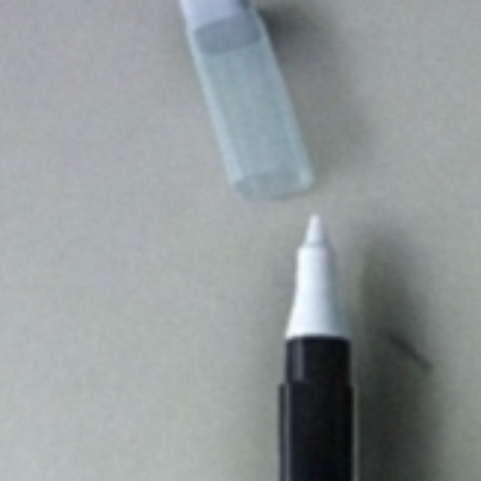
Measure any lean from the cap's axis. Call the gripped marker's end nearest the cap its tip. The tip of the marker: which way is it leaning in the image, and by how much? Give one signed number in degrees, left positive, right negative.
-14°
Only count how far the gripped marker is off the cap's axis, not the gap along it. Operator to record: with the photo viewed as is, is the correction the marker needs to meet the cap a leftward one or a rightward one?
Leftward
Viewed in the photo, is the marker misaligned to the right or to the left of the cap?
Right
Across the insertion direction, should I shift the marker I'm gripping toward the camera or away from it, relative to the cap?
I should shift it away from the camera.
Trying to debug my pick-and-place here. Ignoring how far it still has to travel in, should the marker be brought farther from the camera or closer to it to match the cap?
Farther
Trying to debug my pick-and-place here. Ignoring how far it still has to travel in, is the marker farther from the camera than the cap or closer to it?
Closer
